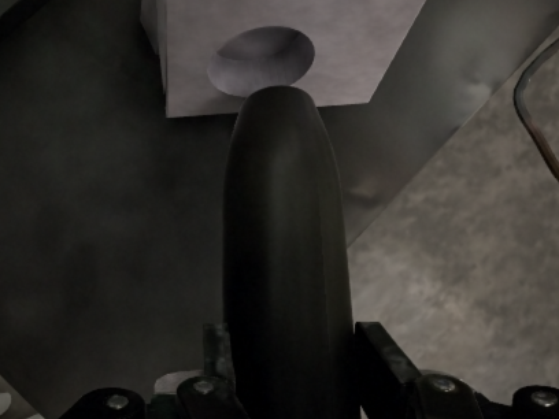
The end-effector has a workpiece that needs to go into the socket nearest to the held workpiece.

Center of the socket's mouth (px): [260, 64]
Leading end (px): [276, 104]
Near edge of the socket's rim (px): [254, 28]
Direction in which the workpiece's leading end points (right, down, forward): [0.00, -0.95, 0.31]
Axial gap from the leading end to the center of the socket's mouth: 12 mm
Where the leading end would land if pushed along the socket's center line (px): [271, 75]
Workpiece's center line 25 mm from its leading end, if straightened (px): [288, 169]
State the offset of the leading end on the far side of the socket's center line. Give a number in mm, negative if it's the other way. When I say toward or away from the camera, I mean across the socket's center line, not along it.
8
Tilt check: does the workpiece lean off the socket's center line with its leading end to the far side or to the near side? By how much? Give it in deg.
2° to the far side
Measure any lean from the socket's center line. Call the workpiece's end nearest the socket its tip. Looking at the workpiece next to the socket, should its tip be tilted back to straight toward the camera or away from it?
Its tip should be tilted back toward the camera.
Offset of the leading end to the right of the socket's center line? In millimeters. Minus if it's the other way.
3
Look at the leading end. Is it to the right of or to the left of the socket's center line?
Right
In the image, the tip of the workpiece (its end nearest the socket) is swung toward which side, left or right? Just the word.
right
